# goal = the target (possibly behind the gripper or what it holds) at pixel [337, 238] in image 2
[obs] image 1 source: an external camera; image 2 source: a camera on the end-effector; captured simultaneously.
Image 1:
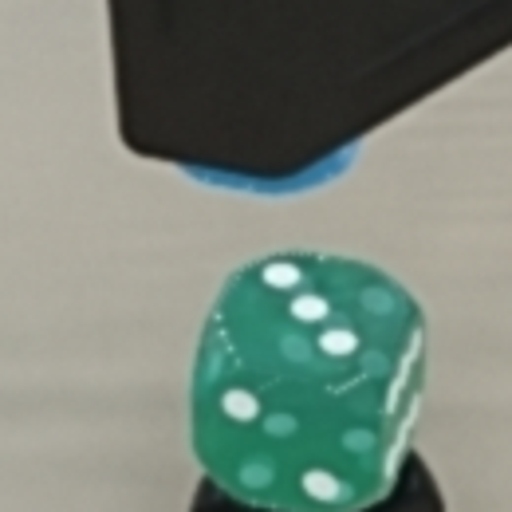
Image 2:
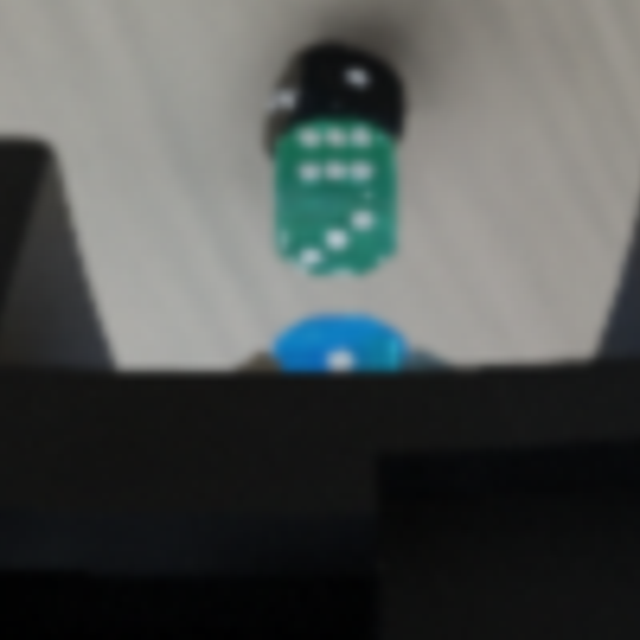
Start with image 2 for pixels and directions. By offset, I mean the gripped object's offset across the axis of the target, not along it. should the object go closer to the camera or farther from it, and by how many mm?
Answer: closer to the camera, 3.4 mm
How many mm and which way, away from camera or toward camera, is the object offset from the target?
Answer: 3.4 mm away from the camera.
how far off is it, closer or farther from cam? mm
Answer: farther, 3.4 mm
